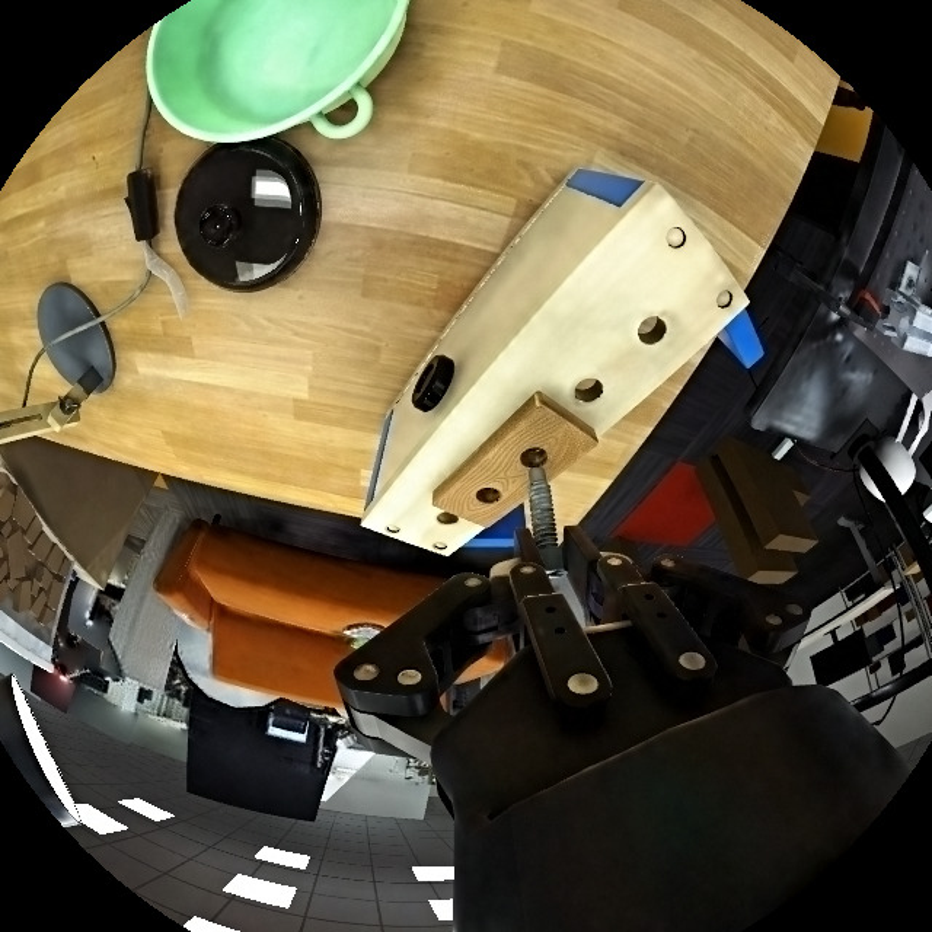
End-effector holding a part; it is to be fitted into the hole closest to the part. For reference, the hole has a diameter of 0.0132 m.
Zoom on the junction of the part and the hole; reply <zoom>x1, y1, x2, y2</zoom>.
<zoom>470, 410, 620, 560</zoom>
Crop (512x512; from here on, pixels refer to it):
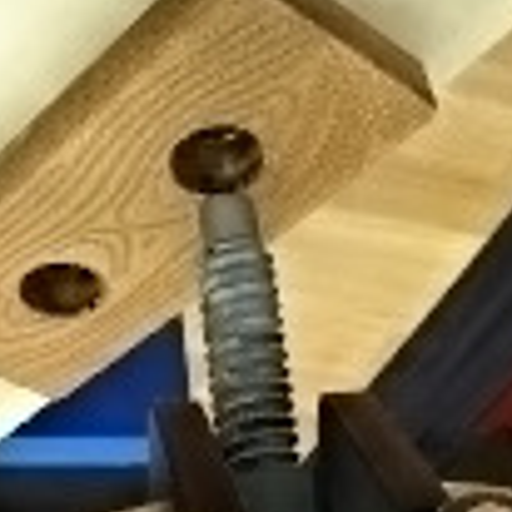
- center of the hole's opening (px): (217, 160)
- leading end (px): (226, 204)
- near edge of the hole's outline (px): (212, 128)
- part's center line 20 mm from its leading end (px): (243, 331)
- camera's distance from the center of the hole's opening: 18.1 cm
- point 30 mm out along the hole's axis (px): (242, 331)
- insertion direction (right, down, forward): [0.01, -0.73, 0.68]
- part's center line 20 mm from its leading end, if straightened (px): (242, 314)
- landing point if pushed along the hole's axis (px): (224, 191)

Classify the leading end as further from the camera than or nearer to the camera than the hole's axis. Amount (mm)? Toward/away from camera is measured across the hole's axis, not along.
7 mm further

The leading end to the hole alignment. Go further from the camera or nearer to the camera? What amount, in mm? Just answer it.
7 mm nearer

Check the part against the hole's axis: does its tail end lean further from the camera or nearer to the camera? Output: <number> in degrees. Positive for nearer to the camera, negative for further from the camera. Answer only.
-13

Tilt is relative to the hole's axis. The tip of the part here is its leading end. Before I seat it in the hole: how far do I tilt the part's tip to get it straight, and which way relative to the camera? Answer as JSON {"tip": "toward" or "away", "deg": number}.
{"tip": "away", "deg": 13}
